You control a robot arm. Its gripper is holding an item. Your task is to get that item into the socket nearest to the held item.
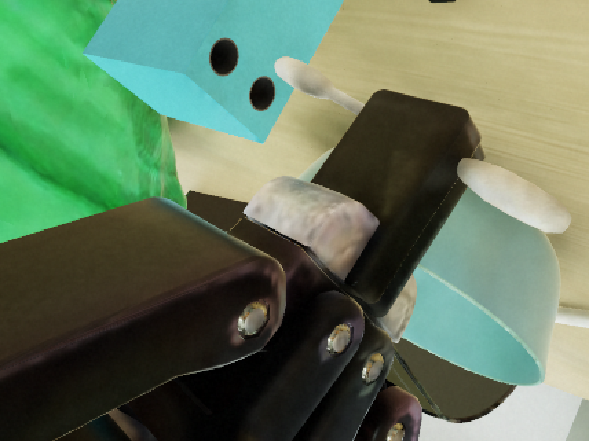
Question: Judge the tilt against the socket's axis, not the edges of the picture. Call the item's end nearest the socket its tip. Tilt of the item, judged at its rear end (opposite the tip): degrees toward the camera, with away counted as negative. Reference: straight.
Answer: 9.4°
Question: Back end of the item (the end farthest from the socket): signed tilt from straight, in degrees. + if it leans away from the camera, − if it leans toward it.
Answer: -9.4°
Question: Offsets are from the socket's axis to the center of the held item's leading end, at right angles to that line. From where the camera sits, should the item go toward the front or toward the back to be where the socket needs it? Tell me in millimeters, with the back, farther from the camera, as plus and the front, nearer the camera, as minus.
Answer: +6 mm
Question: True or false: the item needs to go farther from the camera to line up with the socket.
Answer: True
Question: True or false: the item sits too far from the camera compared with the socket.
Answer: False
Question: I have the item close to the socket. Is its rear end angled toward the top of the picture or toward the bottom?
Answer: Bottom
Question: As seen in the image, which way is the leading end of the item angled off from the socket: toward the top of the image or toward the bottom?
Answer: top
